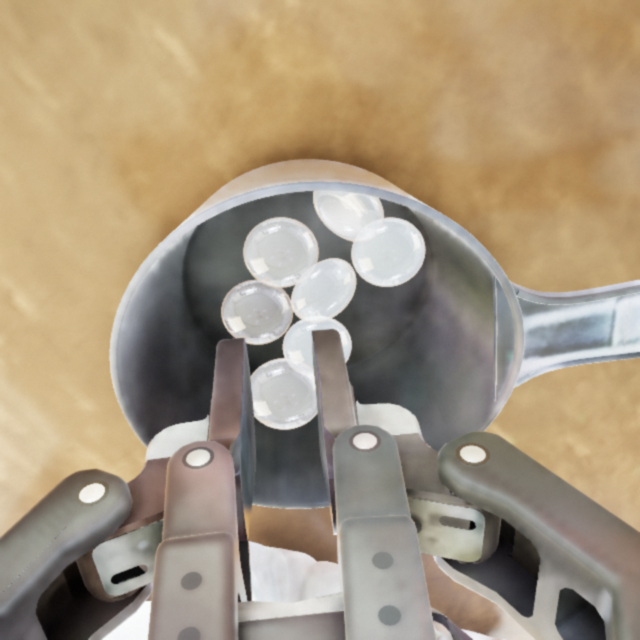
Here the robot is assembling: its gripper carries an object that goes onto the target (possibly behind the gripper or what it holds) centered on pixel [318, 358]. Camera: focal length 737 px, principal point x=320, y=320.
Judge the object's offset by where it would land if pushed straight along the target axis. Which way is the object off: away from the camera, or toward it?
toward
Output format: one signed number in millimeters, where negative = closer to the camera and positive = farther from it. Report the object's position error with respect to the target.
-4
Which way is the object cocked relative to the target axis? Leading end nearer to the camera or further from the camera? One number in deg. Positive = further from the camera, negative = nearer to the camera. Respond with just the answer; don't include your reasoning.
7
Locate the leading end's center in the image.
x=284, y=387
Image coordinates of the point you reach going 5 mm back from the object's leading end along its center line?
x=285, y=397
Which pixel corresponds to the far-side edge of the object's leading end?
x=287, y=417
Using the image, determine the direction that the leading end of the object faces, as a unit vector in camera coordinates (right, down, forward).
[-0.07, -0.43, 0.90]
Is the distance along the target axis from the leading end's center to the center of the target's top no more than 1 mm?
No
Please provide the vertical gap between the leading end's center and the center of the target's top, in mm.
16 mm
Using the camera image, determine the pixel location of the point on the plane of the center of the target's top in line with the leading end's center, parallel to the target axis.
x=282, y=349
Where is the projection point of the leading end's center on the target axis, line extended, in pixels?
x=323, y=395
